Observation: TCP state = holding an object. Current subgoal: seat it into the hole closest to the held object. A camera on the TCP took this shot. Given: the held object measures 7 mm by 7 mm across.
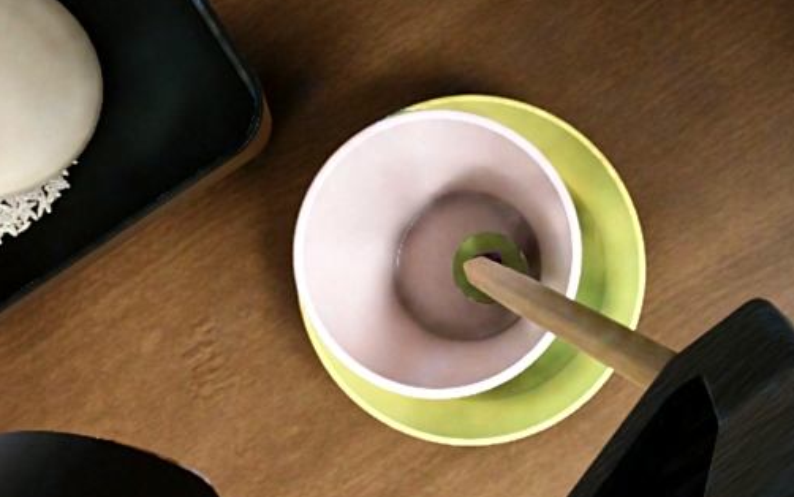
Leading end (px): (476, 269)
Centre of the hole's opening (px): (487, 267)
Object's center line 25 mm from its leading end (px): (488, 276)
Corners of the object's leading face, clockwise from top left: (461, 262), (483, 254), (490, 276), (469, 284)
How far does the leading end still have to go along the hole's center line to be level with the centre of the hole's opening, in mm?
Can't tell exactly from nearly end-on: about 0 to 25 mm. A side view would settle it.
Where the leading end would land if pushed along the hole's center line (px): (477, 270)
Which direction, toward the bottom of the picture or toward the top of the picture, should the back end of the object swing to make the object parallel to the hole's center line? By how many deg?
7.4° up
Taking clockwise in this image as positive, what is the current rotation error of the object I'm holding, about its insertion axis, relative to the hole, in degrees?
-9.9°
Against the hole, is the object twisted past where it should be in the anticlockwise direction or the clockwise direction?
anticlockwise
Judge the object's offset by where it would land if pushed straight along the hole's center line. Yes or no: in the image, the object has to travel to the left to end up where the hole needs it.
No
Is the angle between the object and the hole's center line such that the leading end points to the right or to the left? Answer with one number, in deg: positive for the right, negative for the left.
-13.8
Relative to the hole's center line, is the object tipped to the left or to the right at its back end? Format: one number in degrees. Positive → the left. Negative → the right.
-13.8
